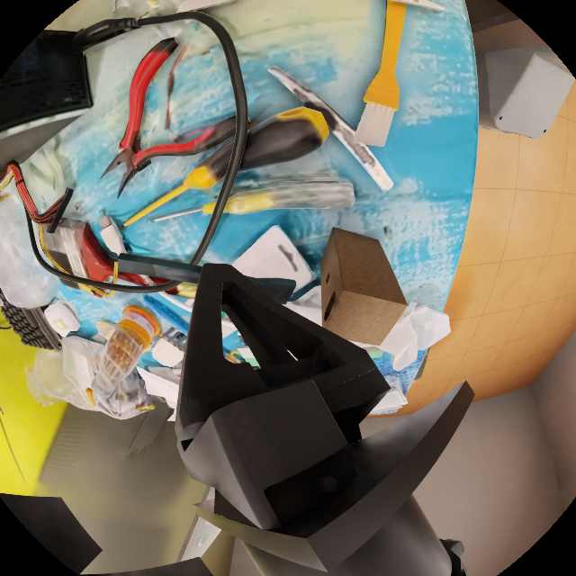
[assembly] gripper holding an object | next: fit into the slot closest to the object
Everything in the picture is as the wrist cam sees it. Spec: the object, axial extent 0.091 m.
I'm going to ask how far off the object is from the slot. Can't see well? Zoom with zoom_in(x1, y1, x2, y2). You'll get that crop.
zoom_in(260, 220, 390, 350)
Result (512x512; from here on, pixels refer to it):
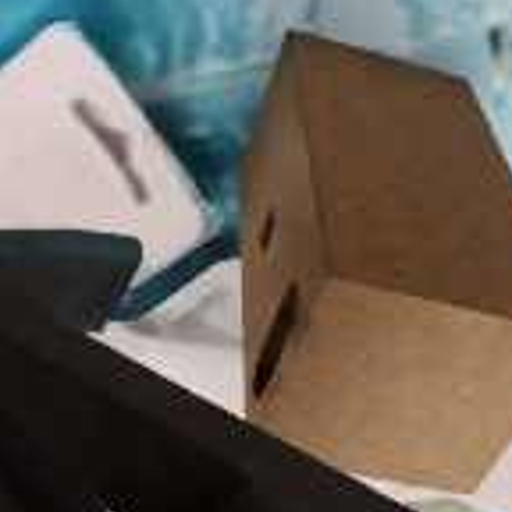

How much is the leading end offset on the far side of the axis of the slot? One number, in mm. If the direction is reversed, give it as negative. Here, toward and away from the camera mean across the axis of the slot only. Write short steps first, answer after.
Leading end at (118, 286), slot at (274, 343)
Gap along the axis ≈ 24.5 mm
Pushed straight in, it lands at (283, 322)
Its miss has a component of 4.0 px towards the camera
Scale that way ≈ 1.66 px/mm
Offset = 4.0 / 1.66 = 2.4 mm
Answer: -2.4

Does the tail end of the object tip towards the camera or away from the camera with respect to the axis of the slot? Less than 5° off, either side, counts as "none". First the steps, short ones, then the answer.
If it were straight, the object would be seen about 86° from end-on
It's seen about 62° from end-on
Its tail end leans 86 - 62 = 24° towards the camera, so its leading end points away from the camera
Answer: towards

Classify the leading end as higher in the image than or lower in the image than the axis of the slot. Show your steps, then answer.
Leading end at (118, 286), slot at (274, 343)
Gap along the axis ≈ 24.5 mm
Pushed straight in, it lands at (283, 322)
Its miss has a component of 21.7 px up in the image
Scale that way ≈ 6.82 px/mm
Offset = 21.7 / 6.82 = 3.2 mm
Answer: higher

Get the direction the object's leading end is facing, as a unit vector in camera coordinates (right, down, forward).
[0.87, 0.15, 0.47]

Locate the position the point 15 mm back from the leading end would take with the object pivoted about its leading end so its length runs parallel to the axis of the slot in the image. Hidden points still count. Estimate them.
(14, 263)
